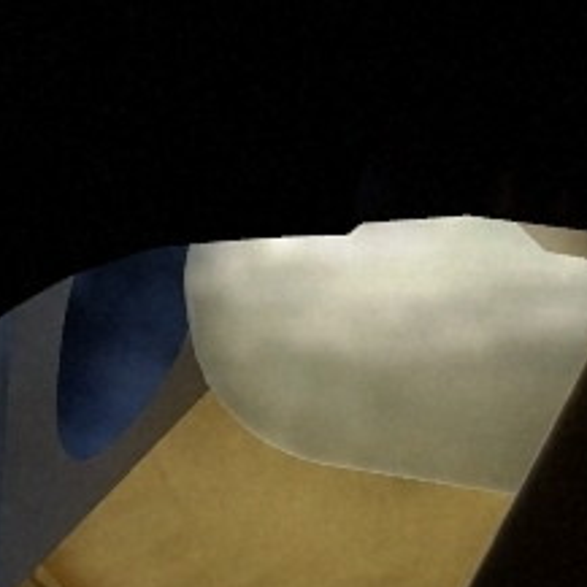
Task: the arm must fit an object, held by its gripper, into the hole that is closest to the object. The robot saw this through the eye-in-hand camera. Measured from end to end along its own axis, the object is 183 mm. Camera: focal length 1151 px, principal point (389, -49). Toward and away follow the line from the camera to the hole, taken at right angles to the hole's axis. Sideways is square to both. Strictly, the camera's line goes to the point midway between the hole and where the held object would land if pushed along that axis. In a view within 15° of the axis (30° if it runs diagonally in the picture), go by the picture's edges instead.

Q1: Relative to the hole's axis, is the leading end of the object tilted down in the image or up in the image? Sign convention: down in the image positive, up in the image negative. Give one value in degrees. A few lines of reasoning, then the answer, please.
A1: Leading end at (194, 287)
30 mm back along its center line: (518, 324)
If it were straight, that would be at (490, 443)
The difference has a component of 117.9 px up in the image
At about 12.43 px/mm, that's 117.9 / 12.43 = 9.5 mm
Its tail end leans asin(9.5 / 30) = 18° that way, so its leading end points down in the image
Answer: 18
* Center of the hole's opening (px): (140, 296)
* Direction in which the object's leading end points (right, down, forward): [-0.96, -0.03, 0.27]
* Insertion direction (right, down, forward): [-0.88, -0.33, 0.36]
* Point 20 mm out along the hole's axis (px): (324, 396)
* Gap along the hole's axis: 4.6 mm
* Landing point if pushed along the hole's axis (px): (154, 266)
